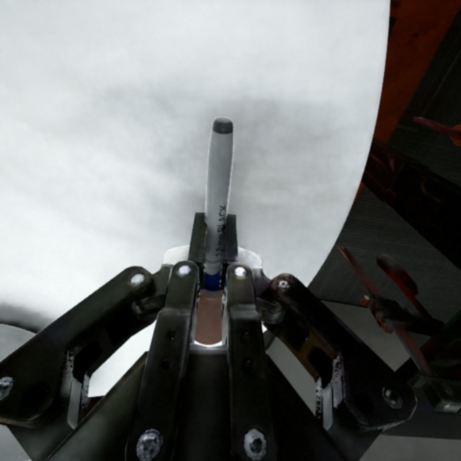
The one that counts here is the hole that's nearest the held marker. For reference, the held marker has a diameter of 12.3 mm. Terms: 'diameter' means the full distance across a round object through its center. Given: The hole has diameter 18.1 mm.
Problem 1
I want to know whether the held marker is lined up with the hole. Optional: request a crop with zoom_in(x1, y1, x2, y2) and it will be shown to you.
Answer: zoom_in(160, 220, 260, 320)
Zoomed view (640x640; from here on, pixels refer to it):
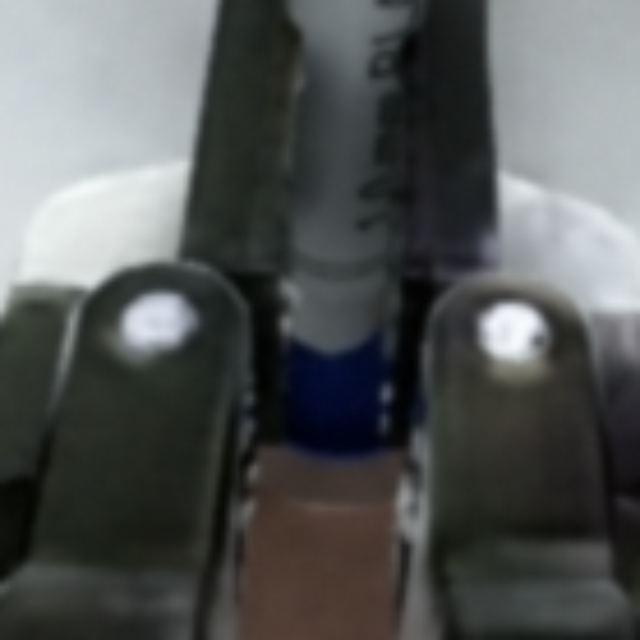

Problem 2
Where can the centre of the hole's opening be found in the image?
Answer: (339, 387)

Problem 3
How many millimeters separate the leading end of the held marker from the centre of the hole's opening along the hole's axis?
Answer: 2 mm

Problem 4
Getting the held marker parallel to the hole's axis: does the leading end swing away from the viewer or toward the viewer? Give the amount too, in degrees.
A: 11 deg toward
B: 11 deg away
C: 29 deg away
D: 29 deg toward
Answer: A

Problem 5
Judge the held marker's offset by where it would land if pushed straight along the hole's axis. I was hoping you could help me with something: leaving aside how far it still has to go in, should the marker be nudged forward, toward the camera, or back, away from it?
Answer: forward

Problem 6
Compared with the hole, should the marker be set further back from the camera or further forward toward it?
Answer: Further forward

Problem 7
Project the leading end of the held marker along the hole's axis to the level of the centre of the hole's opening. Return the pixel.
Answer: (328, 363)

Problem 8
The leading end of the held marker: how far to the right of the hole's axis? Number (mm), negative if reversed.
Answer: -1

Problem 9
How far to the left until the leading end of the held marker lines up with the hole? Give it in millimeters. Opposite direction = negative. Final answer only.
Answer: -1

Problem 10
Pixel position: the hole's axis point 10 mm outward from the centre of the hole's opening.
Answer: (346, 316)

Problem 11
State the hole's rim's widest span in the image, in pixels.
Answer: 175 px

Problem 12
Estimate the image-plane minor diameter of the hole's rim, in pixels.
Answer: 127 px

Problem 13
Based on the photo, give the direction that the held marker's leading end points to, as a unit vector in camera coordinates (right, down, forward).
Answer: [-0.10, 0.70, 0.70]

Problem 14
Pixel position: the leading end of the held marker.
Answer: (329, 350)

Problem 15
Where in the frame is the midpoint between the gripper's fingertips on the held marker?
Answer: (351, 37)
